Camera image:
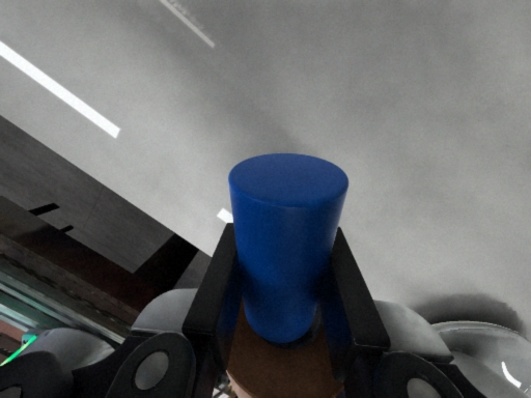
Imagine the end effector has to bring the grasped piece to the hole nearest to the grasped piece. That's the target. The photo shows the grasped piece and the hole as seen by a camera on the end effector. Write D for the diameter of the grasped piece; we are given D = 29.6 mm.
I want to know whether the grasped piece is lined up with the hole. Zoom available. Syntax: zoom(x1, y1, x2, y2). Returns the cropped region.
zoom(110, 78, 430, 398)
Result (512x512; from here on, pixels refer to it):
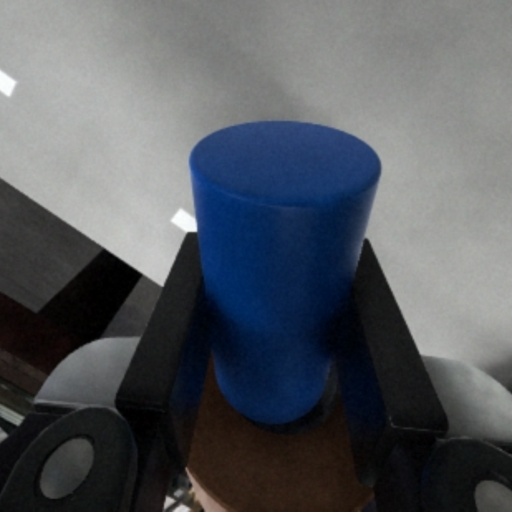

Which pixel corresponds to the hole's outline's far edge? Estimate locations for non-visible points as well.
(286, 311)

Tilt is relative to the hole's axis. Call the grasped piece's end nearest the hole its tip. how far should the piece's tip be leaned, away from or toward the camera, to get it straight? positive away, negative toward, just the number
+3°

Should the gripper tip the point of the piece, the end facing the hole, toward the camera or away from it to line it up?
Away from it

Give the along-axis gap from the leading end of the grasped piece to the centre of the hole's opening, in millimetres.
3 mm

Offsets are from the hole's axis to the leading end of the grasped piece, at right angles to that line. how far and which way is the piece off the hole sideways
3 mm left

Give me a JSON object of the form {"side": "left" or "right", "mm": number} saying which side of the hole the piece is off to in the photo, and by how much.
{"side": "left", "mm": 3}

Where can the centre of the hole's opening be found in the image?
(280, 360)

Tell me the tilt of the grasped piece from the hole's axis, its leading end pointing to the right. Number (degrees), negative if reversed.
1

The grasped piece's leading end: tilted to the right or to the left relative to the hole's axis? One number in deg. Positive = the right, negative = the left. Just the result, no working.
1

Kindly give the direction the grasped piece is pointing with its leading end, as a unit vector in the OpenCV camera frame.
[0.01, 0.84, 0.53]

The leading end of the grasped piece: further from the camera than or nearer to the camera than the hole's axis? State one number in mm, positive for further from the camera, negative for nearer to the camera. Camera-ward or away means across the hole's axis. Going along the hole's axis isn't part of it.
-2

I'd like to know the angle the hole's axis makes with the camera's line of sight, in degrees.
26°

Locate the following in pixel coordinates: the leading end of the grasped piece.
(270, 359)

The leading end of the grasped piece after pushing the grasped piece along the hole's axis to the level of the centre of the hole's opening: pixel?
(269, 365)

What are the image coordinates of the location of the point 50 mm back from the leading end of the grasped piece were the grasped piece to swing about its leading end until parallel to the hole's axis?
(284, 214)

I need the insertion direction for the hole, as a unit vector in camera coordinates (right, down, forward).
[-0.01, 0.81, 0.58]
